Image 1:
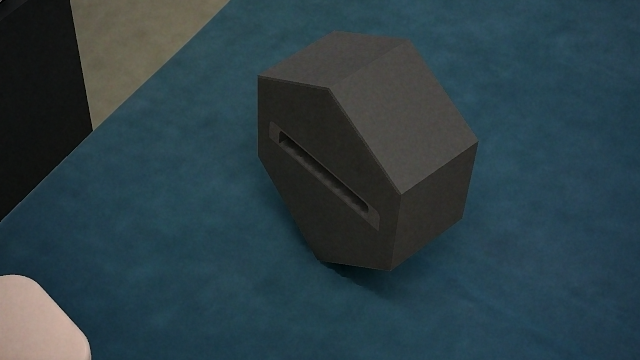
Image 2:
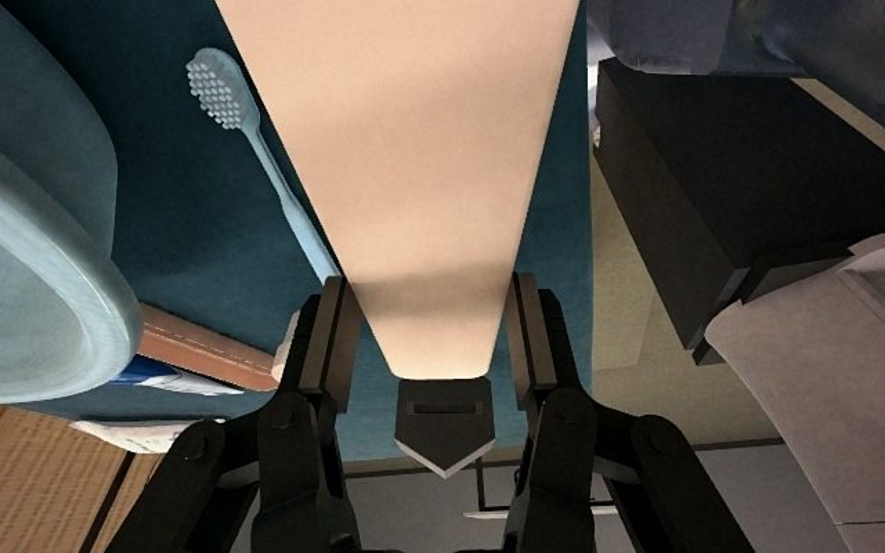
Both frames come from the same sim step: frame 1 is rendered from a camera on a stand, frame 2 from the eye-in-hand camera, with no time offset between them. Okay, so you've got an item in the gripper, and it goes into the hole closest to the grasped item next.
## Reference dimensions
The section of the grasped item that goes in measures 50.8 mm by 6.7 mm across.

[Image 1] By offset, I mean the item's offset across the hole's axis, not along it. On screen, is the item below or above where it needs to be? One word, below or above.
above
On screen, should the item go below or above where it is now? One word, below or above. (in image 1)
below
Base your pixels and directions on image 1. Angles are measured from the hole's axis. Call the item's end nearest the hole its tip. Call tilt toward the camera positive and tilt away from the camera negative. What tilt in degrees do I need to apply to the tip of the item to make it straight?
+3°
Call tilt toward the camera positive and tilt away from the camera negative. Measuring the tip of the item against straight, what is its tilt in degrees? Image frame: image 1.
-3°
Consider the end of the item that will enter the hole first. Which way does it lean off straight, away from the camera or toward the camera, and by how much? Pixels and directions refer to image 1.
Away from the camera, 3°
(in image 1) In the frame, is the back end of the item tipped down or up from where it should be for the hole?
up
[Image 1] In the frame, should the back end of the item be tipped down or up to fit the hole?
down
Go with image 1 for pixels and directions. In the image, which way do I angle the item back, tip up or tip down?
Tip up
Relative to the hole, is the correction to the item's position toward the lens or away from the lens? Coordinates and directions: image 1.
Away from the lens
